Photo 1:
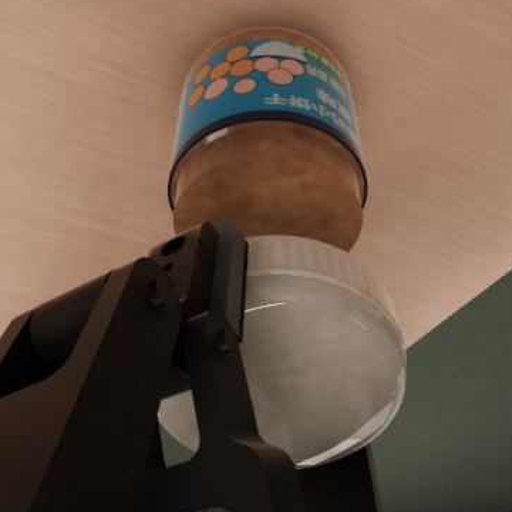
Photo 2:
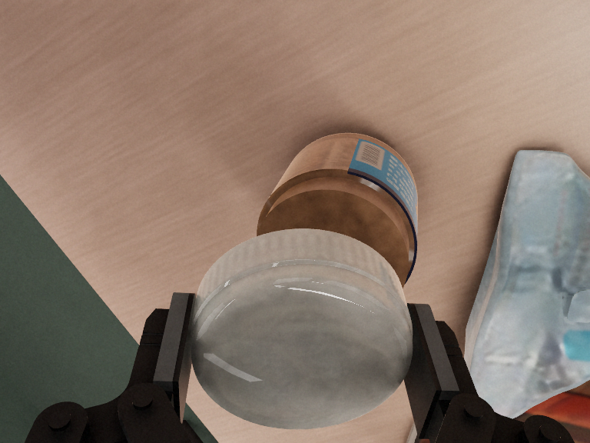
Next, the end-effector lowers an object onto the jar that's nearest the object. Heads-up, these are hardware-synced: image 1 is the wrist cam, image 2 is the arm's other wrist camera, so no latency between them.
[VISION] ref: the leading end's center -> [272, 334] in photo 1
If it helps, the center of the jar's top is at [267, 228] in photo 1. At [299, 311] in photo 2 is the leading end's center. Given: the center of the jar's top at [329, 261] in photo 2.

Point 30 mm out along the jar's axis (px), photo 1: [268, 304]
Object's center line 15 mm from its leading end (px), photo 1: [273, 373]
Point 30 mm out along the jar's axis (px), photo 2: [316, 303]
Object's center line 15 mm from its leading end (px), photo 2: [301, 345]
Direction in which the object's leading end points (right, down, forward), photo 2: [-0.03, -0.58, 0.82]
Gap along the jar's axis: 37.6 mm
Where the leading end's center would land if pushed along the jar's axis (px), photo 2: [318, 257]
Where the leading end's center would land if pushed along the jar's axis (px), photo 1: [270, 237]
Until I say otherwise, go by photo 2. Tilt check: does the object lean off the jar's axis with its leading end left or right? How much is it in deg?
15 degrees left
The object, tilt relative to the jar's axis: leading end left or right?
Left
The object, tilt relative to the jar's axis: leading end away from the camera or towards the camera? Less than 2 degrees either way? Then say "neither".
Towards
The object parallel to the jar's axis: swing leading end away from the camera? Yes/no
Yes
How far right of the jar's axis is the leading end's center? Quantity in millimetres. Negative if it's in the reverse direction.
-4.6
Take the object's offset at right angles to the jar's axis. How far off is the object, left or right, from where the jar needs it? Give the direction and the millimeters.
4.6 mm left
